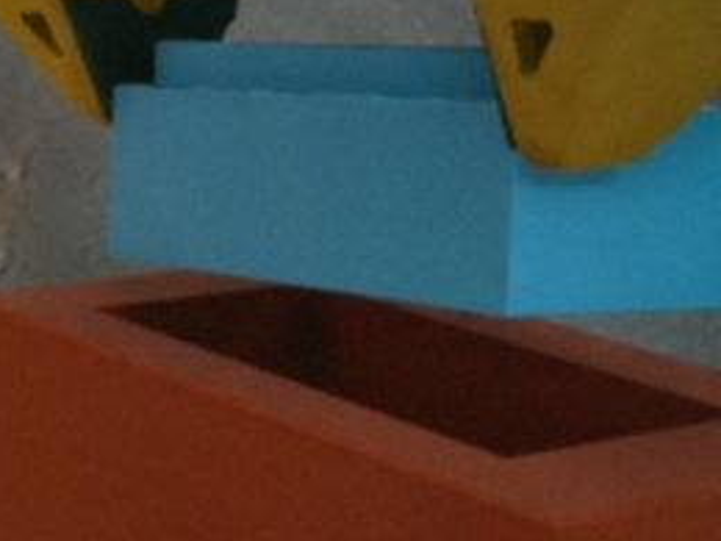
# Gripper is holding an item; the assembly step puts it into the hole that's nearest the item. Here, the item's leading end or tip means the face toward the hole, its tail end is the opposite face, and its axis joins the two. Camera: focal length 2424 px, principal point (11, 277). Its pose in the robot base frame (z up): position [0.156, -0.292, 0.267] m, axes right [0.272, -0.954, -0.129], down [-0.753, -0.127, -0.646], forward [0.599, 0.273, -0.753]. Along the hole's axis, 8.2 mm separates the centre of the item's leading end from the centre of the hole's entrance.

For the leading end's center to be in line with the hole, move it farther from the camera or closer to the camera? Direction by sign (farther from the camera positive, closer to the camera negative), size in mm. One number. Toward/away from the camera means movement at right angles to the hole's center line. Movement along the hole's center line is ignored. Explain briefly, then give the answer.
Leading end at (403, 280), hole at (396, 358)
Gap along the axis ≈ 8.2 mm
Pushed straight in, it lands at (398, 356)
Its miss has a component of 1.4 px farther from the camera
Scale that way ≈ 2.29 px/mm
Offset = 1.4 / 2.29 = 0.6 mm
Answer: -0.6
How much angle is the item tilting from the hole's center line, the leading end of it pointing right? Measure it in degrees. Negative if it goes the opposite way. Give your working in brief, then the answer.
Leading end at (403, 280)
20 mm back along its center line: (412, 88)
If it were straight, that would be at (417, 89)
The difference has a component of 5.0 px left
At about 9.84 px/mm, that's 5.0 / 9.84 = 0.5 mm
Its tail end leans asin(0.5 / 20) = 1° that way, so its leading end points right
Answer: +1
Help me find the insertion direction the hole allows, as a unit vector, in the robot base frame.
[-0.61, -0.03, -0.79]
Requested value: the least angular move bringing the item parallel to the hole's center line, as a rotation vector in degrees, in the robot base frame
[2, -7, -1]
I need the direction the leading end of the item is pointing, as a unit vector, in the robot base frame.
[-0.70, -0.07, -0.71]
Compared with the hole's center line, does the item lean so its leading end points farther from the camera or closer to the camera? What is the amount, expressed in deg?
closer, 7 degrees
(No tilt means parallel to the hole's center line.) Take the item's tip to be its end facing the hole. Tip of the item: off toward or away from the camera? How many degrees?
Toward, 7°
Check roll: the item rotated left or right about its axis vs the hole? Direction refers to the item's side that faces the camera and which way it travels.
left
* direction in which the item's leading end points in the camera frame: [-0.03, 1.00, 0.09]
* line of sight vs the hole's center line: 76 degrees
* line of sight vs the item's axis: 85 degrees
